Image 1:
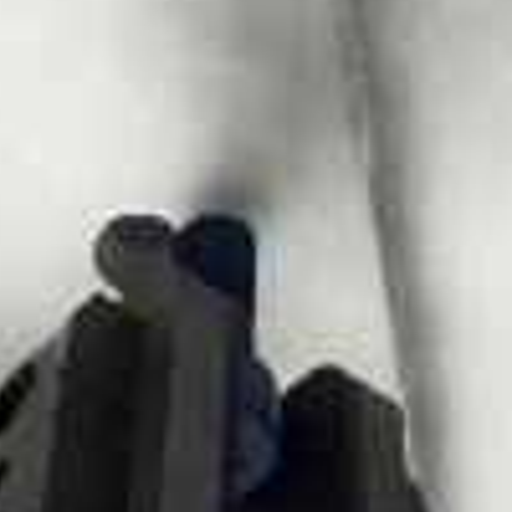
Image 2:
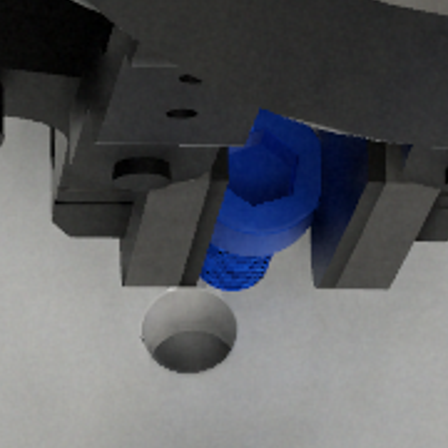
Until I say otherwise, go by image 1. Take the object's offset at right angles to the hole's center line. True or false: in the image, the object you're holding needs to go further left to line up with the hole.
True

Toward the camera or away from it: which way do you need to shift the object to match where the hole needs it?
Away

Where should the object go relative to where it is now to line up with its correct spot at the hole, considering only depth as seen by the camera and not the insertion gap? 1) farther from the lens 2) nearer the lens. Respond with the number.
1

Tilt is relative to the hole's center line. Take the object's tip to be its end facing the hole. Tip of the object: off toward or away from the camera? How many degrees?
Toward, 13°

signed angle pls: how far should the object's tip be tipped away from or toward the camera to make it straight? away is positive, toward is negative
+13°

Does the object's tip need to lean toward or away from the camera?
It needs to lean away from the camera.
